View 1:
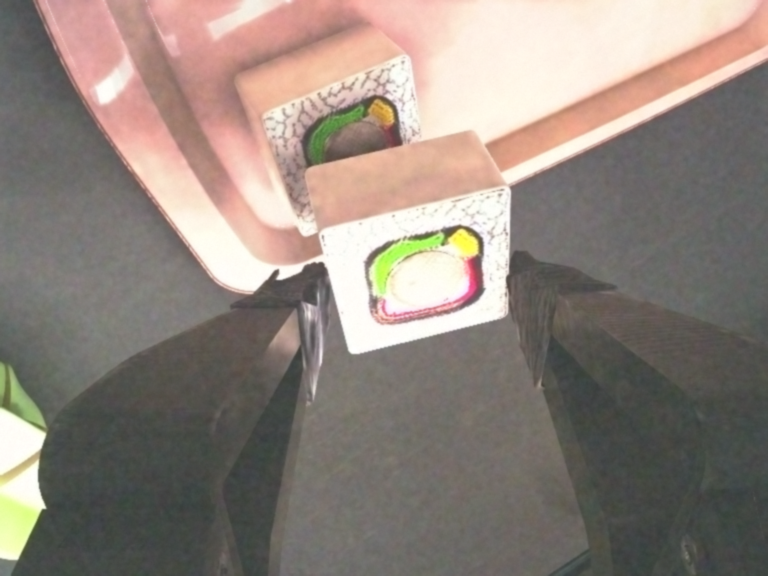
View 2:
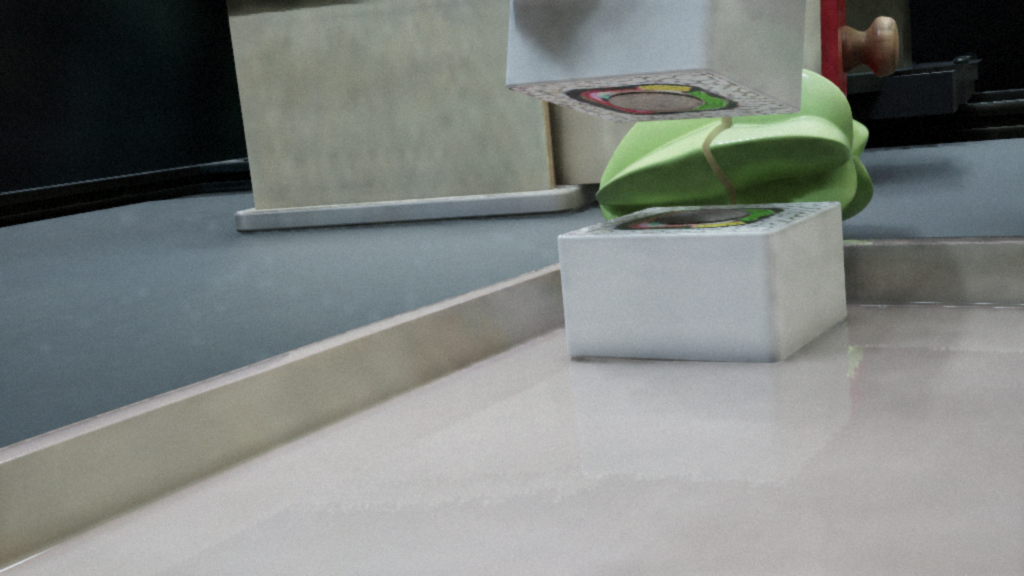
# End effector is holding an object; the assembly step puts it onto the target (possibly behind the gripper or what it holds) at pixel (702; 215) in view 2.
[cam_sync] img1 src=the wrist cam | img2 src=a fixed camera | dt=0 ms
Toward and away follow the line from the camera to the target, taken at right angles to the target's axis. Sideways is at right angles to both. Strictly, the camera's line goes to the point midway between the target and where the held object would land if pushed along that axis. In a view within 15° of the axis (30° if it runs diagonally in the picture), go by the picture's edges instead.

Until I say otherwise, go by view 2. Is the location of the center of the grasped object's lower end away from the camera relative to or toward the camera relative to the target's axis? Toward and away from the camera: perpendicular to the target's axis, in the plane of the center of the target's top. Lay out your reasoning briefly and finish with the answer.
View 2: leading end at (655, 103), target at (702, 215)
View 1: leading end at (399, 215), target at (354, 152)
Let g be the gap along the axis, d the offset away from view 2's camera, and s the offset to the right in view 2
s ≈ -6.4 mm
In view 2 it looks 19.2 mm out along the axis: 0.99 g + 0.11 d = 19.2
In view 1 it looks -1.2 mm across the axis (right is positive): -1.0 d - 0.06 s = -1.2
Solving: g = 19.2 mm, d = 1.6 mm
Answer: away
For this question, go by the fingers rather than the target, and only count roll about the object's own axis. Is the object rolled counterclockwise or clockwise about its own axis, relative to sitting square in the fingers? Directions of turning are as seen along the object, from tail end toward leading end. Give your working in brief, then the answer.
Across its leading end, its midline runs from (561, 109) to (759, 96)
Square in the fingers, that would run from (568, 111) to (753, 94)
So it's rolled about 6° counterclockwise
Answer: counterclockwise
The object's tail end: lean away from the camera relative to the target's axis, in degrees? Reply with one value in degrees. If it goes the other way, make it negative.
12
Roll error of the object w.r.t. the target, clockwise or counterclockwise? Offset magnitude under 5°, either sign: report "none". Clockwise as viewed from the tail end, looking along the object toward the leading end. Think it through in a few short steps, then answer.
Across its leading end, its midline runs from (561, 109) to (759, 96)
Matched to the target, that would run from (558, 108) to (762, 98)
So it's rolled about 3° clockwise
Answer: none
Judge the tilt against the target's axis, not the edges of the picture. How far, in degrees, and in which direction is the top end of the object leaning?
7° to the right
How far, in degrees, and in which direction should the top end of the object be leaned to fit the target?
7° to the left
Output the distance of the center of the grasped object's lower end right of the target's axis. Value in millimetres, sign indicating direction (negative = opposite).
-6.4
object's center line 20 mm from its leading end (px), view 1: (422, 275)
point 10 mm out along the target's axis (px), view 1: (372, 174)
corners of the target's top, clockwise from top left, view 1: (258, 116), (411, 51), (431, 182), (303, 241)
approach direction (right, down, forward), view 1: [-0.44, -0.62, 0.65]
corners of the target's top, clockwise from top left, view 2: (551, 233), (648, 204), (845, 197), (770, 228)
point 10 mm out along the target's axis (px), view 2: (697, 155)
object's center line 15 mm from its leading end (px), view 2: (659, 14)
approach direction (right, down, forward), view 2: [0.10, 0.98, 0.16]
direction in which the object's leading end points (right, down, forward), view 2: [-0.06, 1.00, -0.02]
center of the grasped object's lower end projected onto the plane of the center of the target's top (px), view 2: (663, 217)
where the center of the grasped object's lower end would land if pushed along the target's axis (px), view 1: (364, 172)
